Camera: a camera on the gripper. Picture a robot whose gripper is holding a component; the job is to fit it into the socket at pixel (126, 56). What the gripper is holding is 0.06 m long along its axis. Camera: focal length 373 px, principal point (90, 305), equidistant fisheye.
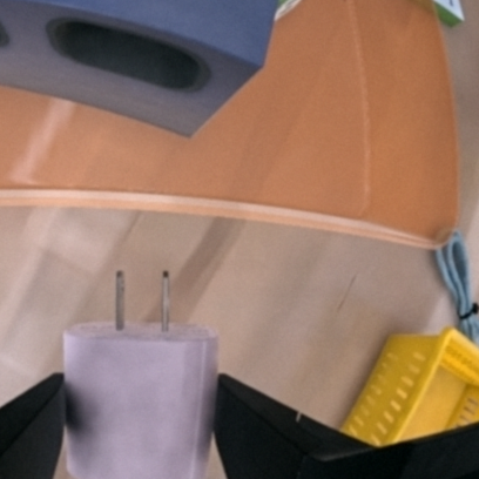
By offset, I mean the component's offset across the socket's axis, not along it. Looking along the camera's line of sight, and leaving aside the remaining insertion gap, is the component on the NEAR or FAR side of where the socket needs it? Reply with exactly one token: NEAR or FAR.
NEAR

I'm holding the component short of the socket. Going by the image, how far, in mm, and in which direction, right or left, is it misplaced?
23.6 mm, right

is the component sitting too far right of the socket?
yes

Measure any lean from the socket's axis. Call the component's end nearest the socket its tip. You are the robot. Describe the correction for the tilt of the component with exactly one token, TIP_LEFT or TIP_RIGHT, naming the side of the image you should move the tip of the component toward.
TIP_RIGHT

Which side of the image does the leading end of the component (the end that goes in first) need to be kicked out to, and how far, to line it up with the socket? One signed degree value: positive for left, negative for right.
-18.2°

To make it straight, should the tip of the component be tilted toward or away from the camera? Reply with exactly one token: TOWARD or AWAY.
TOWARD

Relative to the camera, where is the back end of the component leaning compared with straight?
Toward the camera
